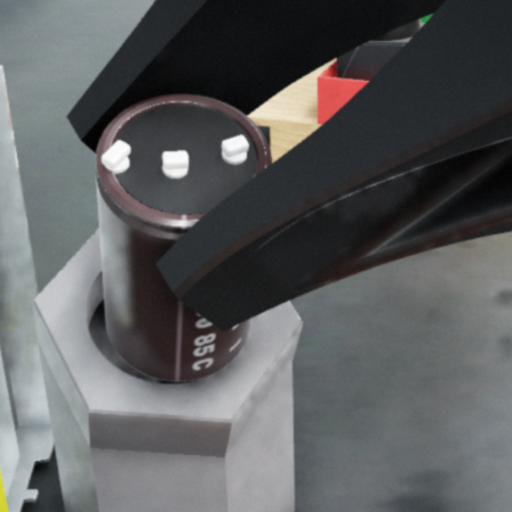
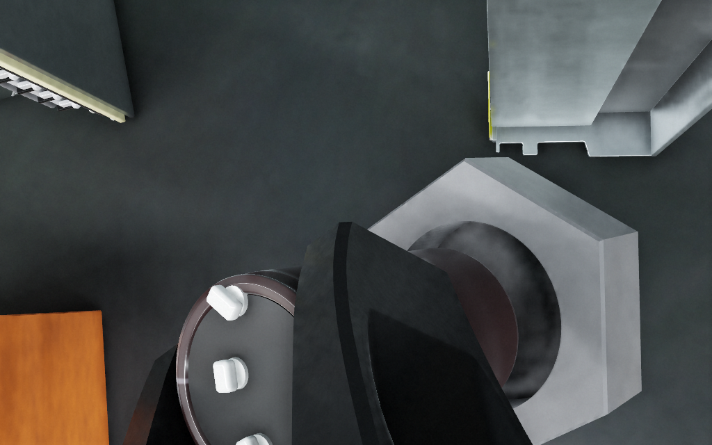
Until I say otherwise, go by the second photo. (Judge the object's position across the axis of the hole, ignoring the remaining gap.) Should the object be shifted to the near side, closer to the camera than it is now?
Yes
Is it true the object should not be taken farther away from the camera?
Yes
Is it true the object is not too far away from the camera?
No
